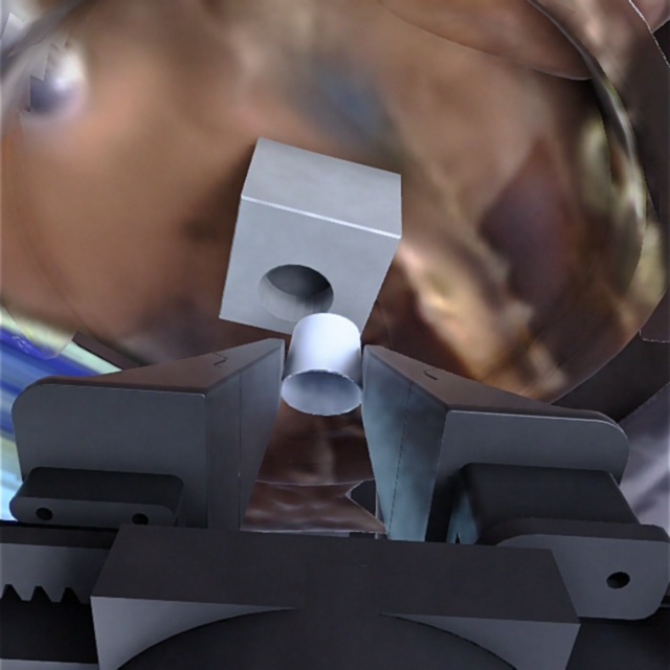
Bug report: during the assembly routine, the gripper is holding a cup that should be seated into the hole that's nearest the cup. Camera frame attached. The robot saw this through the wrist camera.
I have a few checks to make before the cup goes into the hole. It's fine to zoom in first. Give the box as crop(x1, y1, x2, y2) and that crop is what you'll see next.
crop(200, 210, 450, 460)
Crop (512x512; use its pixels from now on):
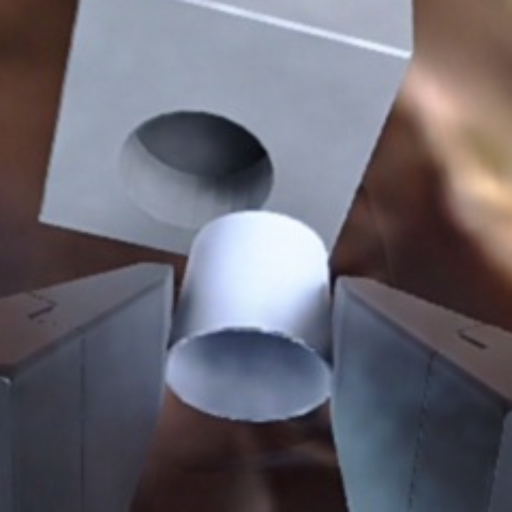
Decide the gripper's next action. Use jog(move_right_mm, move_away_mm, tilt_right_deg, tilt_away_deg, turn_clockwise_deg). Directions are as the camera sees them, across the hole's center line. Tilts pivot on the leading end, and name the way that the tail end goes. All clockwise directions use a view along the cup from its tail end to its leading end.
jog(-10.1, -0.7, -1, -8, 0)
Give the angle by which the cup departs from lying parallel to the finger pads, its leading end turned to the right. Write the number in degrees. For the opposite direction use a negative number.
2
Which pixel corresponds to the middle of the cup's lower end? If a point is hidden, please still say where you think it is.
(259, 252)
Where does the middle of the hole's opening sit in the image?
(195, 172)
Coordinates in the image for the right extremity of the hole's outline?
(273, 183)
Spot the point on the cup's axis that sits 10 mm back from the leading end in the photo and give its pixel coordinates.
(254, 314)
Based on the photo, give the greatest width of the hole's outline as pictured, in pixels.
157
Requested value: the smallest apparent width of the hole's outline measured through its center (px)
117
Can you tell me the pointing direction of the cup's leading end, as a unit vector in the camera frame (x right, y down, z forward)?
[0.06, -0.79, 0.61]
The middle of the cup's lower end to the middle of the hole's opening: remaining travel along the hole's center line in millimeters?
13.3 mm
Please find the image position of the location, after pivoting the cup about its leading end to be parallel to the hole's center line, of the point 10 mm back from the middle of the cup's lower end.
(253, 307)
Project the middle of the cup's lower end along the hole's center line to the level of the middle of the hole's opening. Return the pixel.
(266, 186)
